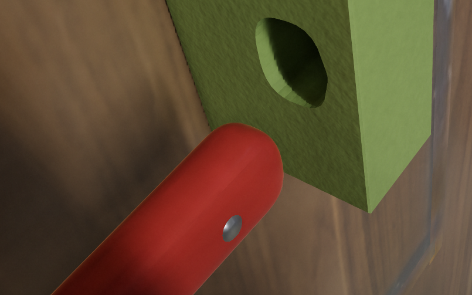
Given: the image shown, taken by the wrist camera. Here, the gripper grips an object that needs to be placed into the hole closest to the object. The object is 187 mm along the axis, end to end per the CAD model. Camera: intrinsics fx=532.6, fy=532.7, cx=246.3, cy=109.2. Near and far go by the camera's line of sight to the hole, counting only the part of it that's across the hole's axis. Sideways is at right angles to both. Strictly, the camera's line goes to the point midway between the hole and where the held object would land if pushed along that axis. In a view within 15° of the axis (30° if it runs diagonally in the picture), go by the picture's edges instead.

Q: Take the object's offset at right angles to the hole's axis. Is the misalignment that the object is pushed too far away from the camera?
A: No
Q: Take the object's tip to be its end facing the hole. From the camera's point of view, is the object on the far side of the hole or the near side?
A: The near side
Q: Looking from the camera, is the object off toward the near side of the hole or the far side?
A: Near side
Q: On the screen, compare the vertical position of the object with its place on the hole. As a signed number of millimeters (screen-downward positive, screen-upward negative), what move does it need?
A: -7 mm
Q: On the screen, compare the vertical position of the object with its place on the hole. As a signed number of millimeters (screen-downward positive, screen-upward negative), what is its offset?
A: +7 mm
